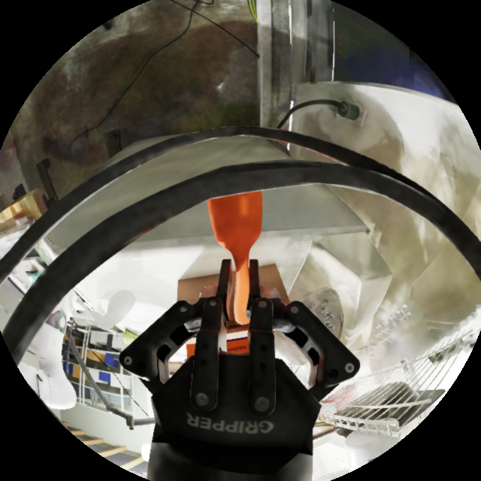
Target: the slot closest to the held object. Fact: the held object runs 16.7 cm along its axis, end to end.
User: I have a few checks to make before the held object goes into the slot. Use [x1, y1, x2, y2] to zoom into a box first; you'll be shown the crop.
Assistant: [200, 270, 300, 370]
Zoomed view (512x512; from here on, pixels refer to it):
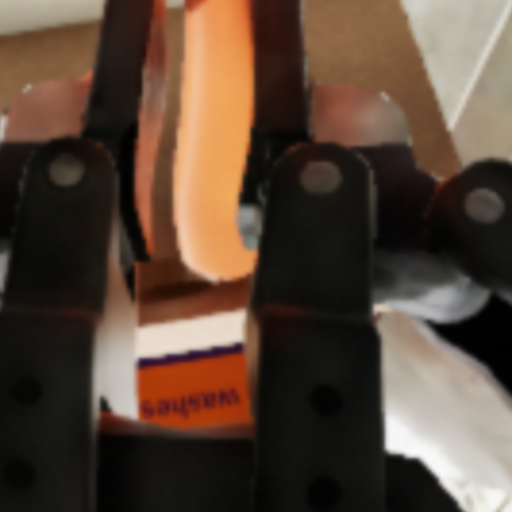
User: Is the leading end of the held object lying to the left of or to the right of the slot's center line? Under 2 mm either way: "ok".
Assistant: right
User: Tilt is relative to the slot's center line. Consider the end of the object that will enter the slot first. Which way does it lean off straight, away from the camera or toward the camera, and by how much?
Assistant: Toward the camera, 10°
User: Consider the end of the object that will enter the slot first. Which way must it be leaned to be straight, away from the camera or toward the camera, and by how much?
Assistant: Away from the camera, 10°
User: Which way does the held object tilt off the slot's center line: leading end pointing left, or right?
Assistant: left
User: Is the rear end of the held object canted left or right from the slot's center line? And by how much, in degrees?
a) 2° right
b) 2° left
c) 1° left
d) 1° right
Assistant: a
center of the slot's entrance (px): [164, 279]
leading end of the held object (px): [232, 267]
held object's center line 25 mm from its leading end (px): [227, 212]
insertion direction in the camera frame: [0.07, 0.71, 0.70]
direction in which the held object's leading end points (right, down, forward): [0.06, 0.82, 0.57]
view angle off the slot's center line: 19°
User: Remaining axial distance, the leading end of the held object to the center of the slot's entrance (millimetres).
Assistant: Hard to tell at this size: probably 0 to 8 mm. A closer look would help.
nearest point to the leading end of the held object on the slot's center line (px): [163, 276]
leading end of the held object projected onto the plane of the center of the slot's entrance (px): [232, 270]
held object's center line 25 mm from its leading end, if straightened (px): [227, 229]
